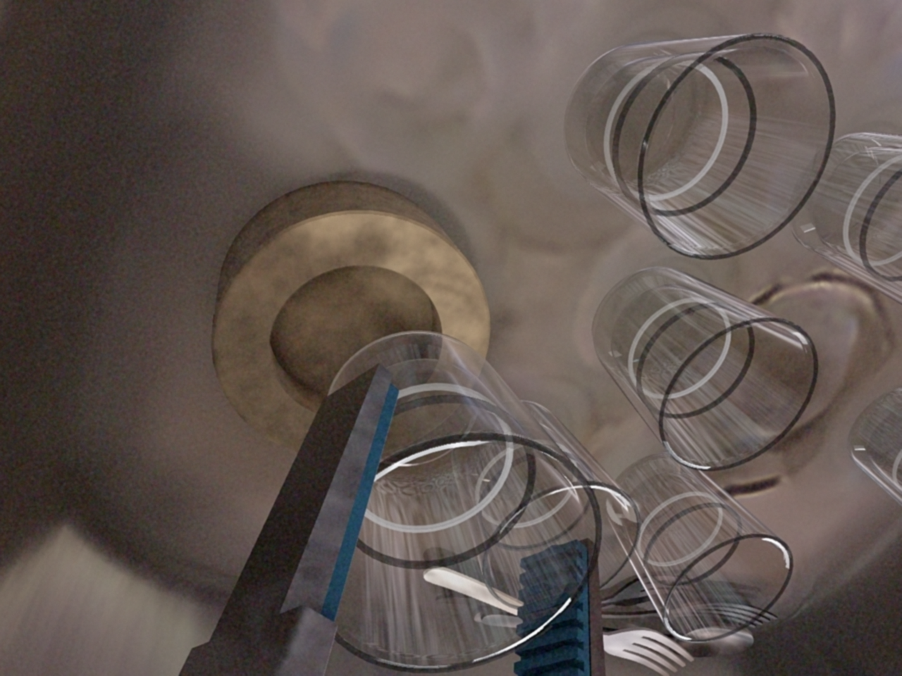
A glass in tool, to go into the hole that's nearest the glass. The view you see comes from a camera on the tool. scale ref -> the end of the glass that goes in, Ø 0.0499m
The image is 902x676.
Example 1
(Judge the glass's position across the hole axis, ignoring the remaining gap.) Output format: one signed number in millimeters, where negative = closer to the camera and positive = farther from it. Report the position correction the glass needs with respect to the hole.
-9.9

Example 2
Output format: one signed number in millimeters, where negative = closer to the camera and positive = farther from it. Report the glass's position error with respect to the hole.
9.9

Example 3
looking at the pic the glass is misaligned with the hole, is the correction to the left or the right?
to the left

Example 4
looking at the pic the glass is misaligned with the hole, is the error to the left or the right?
to the right

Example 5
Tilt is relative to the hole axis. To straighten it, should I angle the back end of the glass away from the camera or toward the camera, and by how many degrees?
Away from the camera, 4 degrees

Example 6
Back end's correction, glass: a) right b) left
a
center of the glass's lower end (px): (412, 407)
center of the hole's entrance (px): (358, 346)
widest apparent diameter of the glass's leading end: 172 px
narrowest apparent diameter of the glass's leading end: 147 px
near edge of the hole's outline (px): (331, 269)
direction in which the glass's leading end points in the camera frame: [-0.21, -0.40, 0.89]
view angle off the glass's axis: 31 deg
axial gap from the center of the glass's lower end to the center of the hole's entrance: 24.6 mm
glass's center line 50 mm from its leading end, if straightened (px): (462, 536)
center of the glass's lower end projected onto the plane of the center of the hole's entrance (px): (395, 364)
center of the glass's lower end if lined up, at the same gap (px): (371, 389)
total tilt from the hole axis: 4 deg
